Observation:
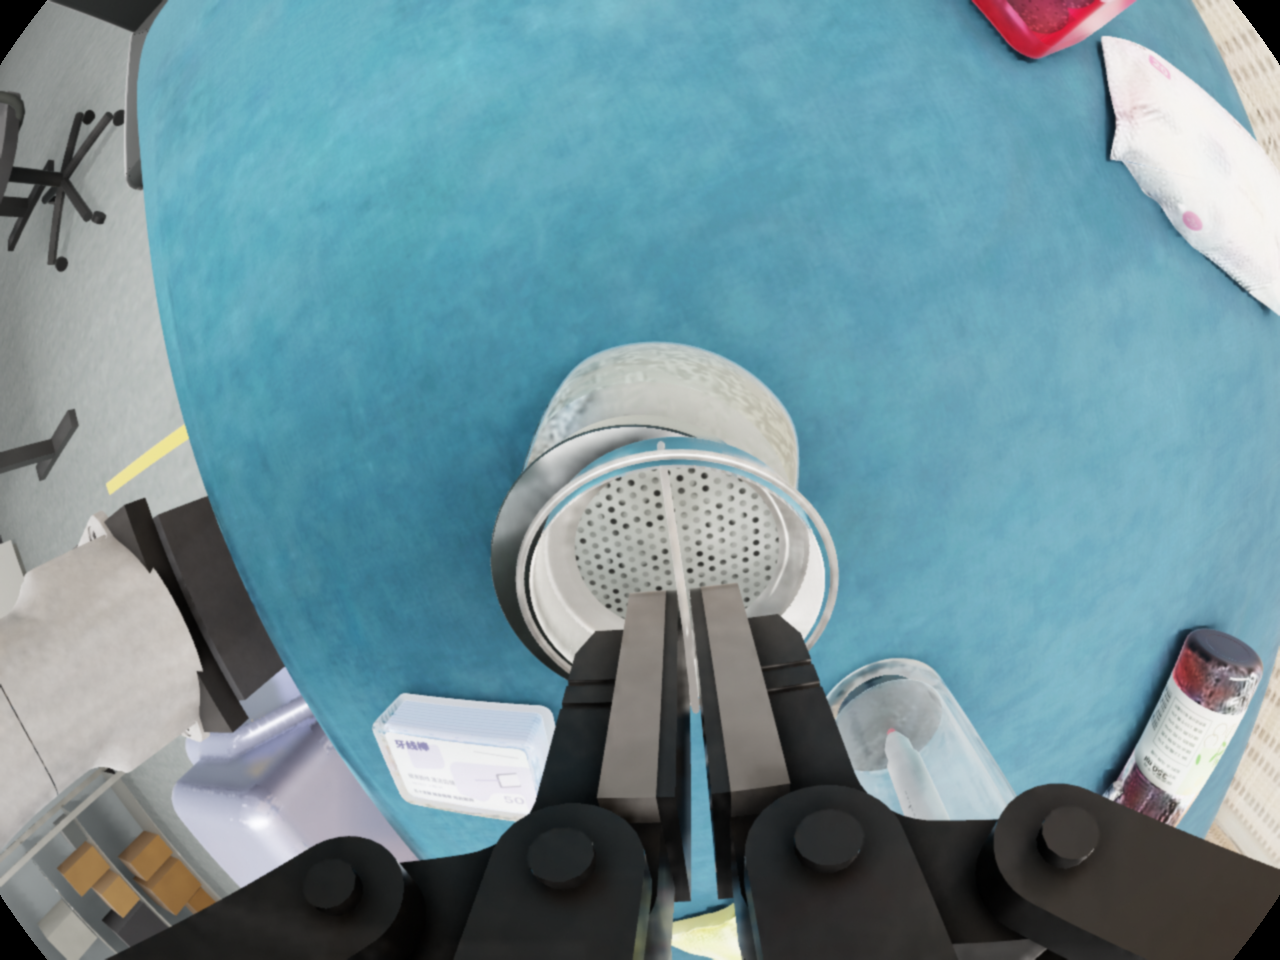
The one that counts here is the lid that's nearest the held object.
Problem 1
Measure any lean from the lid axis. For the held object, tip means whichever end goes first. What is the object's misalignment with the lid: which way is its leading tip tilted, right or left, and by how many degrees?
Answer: Left, 5 degrees
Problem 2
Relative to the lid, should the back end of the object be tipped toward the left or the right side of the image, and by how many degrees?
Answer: Toward the left side, 5 degrees
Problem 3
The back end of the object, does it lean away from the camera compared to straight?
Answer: Yes
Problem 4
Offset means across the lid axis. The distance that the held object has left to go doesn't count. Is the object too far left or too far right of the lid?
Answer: right
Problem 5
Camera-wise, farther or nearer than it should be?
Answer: Nearer
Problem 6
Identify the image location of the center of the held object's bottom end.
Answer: (676, 554)
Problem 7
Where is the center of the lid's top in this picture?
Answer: (635, 578)
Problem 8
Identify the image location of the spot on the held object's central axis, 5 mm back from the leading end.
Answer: (677, 571)
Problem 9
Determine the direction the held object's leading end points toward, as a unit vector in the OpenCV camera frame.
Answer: [0.05, -0.44, 0.90]
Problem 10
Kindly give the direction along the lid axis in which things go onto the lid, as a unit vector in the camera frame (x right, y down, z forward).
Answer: [0.10, -0.23, 0.97]
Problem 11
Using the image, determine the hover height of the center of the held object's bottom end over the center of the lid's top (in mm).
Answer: 13
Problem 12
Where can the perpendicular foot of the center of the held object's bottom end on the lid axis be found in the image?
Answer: (627, 606)
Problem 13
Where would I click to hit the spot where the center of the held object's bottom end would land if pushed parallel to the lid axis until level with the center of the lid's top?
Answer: (679, 531)
